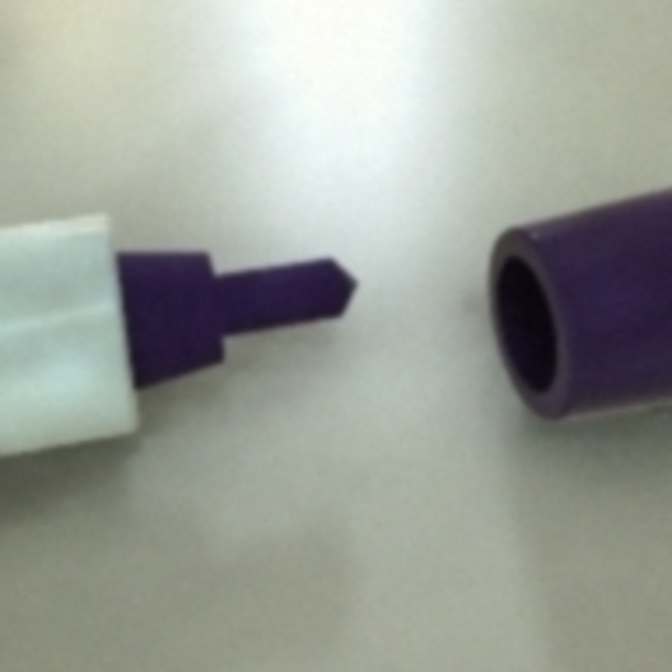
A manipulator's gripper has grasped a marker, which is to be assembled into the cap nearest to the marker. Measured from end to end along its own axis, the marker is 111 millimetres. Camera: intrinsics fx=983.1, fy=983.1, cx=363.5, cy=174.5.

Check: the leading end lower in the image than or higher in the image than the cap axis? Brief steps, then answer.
Leading end at (359, 283), cap at (525, 324)
Gap along the axis ≈ 12.0 mm
Pushed straight in, it lands at (493, 258)
Its miss has a component of 70.5 px up in the image
Scale that way ≈ 12.1 px/mm
Offset = 70.5 / 12.1 = 5.8 mm
Final answer: Higher

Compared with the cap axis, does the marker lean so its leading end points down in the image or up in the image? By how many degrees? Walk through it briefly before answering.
Leading end at (359, 283)
20 mm back along its center line: (111, 323)
If it were straight, that would be at (112, 328)
The difference has a component of 5.7 px up in the image
At about 12.93 px/mm, that's 5.7 / 12.93 = 0.4 mm
Its rear end leans asin(0.4 / 20) = 1° that way, so its leading end points down in the image
Final answer: 1° down

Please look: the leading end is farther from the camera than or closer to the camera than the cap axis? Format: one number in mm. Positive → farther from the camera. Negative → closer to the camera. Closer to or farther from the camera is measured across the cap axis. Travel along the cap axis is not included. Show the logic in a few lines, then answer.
Leading end at (359, 283), cap at (525, 324)
Gap along the axis ≈ 12.0 mm
Pushed straight in, it lands at (493, 258)
Its miss has a component of 17.6 px farther from the camera
Scale that way ≈ 4.43 px/mm
Offset = 17.6 / 4.43 = 4.0 mm
Final answer: 4.0
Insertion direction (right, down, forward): [0.96, -0.15, 0.25]
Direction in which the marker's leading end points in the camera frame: [0.96, -0.13, 0.25]
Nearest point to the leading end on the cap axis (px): (384, 353)
